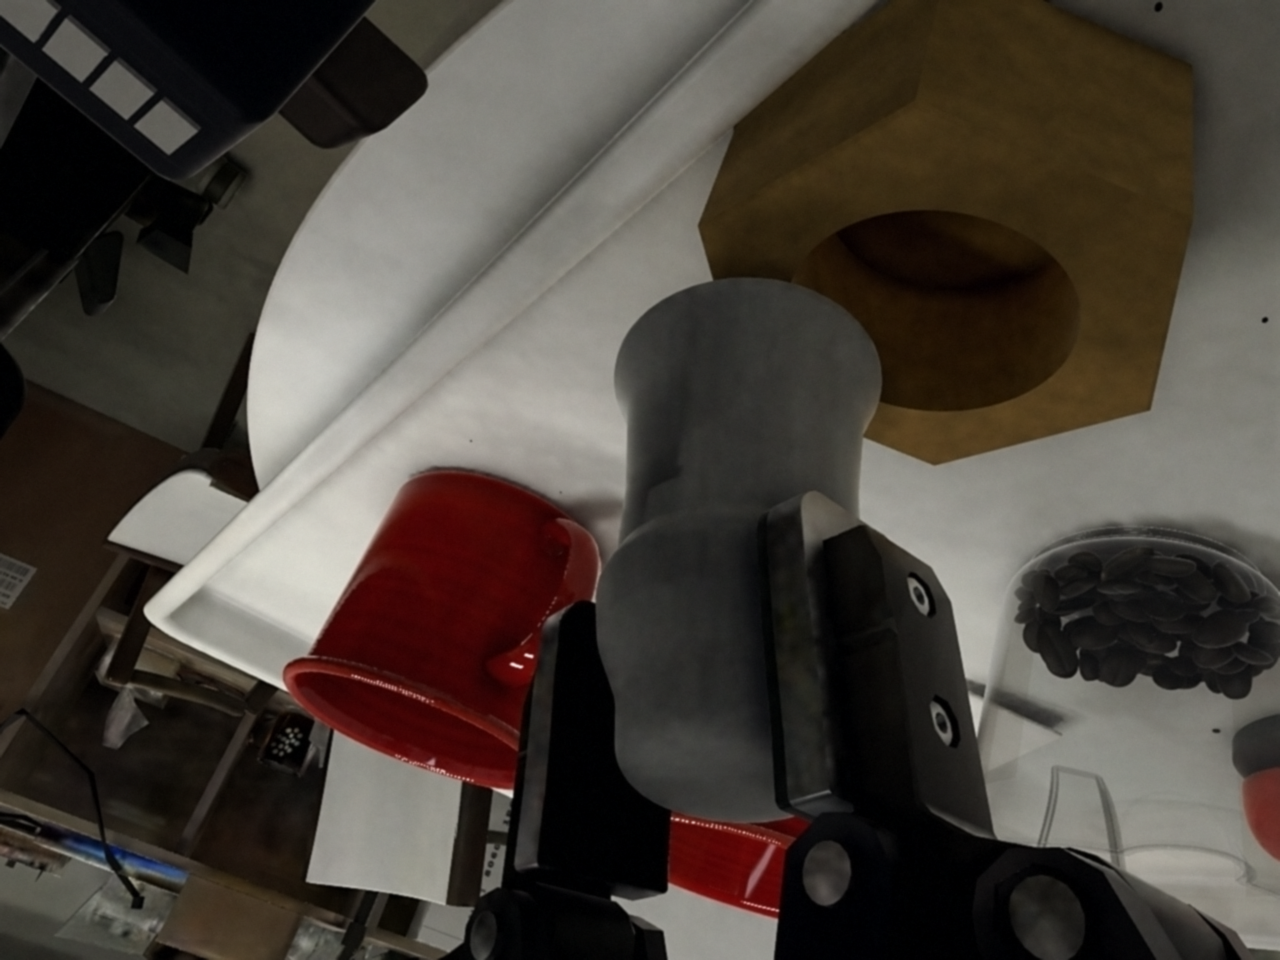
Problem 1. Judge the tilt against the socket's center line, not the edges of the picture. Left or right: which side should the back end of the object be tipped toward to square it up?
Left
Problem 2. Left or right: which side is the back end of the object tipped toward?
Right
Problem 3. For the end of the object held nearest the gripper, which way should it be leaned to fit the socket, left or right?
left
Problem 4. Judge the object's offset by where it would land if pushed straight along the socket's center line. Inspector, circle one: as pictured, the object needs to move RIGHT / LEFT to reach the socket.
Right
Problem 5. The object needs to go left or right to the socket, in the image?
Right
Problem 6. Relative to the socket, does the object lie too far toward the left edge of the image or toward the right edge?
It lies too far toward the left edge.
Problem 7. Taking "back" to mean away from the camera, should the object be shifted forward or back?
forward
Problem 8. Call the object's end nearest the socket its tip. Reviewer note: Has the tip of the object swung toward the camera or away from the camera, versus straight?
The tip has swung 7.8° away from the camera.
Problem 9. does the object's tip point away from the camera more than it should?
yes
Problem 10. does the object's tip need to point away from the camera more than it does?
no
